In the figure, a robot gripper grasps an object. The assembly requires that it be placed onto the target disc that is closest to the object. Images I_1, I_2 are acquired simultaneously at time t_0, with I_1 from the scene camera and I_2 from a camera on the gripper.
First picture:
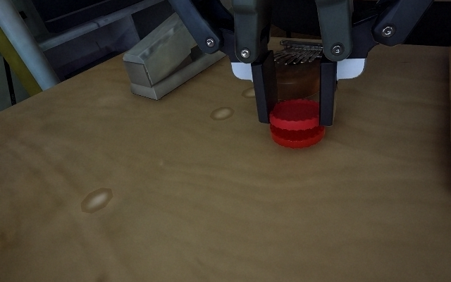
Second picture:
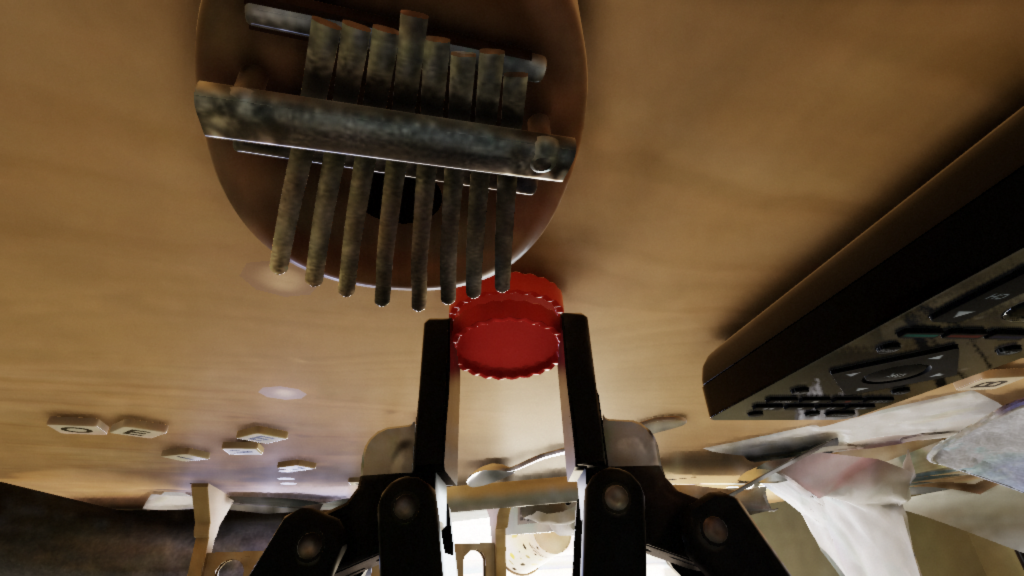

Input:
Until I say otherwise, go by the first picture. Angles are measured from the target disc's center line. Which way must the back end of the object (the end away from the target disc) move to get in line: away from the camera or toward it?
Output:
Toward it
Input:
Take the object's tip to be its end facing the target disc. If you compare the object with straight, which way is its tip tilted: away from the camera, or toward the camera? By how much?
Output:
Toward the camera, 9.0 degrees
